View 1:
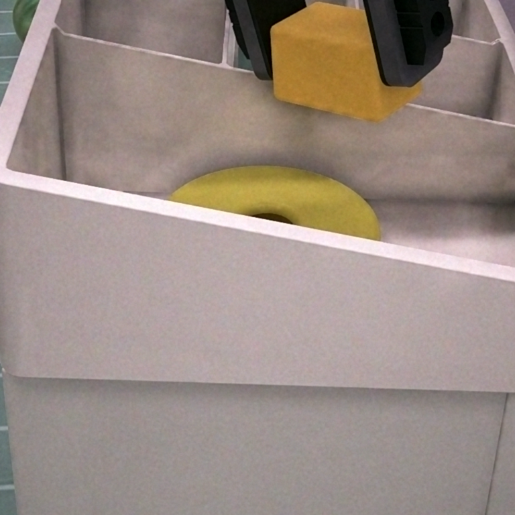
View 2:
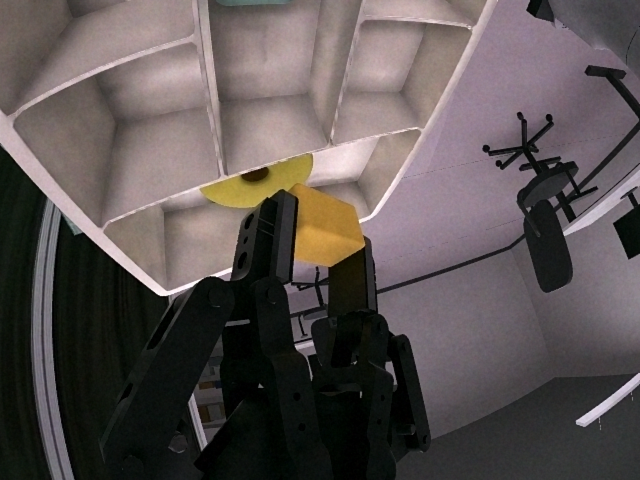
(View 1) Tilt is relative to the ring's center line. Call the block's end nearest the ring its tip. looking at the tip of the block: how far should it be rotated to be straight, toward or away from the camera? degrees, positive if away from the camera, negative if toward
+4°
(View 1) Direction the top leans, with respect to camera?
Away from the camera.
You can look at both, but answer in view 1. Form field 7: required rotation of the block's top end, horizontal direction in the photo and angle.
Right, 5°
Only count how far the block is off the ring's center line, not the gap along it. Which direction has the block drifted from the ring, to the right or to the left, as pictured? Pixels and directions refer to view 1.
It has drifted to the right.
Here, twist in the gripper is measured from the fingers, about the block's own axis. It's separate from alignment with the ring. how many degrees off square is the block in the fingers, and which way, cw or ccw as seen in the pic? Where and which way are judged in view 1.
2° ccw
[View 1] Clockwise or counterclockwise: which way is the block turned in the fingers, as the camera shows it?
counterclockwise
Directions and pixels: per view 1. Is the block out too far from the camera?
Yes
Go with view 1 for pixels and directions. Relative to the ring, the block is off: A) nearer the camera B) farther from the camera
B
